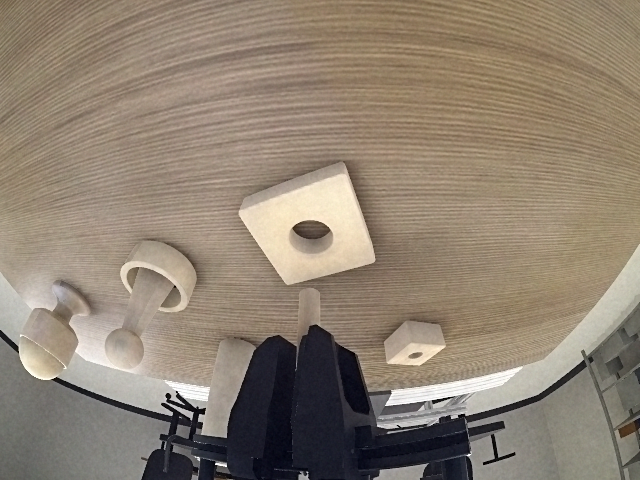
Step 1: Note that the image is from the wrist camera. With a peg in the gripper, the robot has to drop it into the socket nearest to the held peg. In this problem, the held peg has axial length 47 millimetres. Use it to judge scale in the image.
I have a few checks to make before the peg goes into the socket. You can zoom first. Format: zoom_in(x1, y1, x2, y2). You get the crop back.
zoom_in(250, 160, 430, 340)
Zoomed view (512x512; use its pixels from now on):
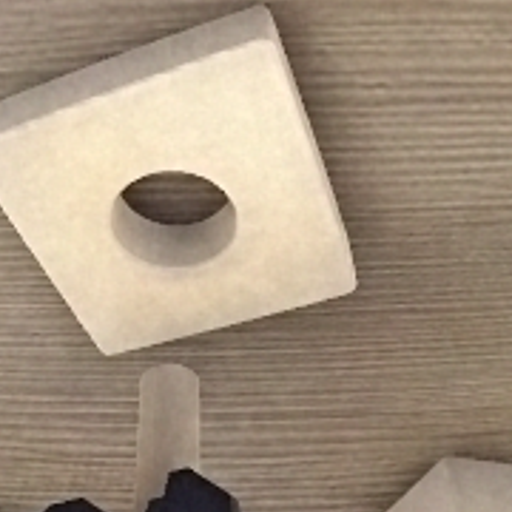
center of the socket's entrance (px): (173, 224)
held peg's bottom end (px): (170, 378)
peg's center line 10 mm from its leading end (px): (168, 434)
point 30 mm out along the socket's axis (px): (165, 398)
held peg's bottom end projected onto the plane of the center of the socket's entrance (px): (171, 338)
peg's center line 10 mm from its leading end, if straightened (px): (167, 432)

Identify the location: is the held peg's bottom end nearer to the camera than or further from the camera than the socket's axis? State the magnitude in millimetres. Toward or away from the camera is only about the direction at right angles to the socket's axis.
24 mm further

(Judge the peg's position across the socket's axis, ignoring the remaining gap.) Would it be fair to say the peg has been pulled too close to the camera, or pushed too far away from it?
pushed

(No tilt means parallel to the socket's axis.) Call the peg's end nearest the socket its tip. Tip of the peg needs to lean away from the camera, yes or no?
Yes

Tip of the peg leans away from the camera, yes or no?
No
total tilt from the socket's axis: 4°
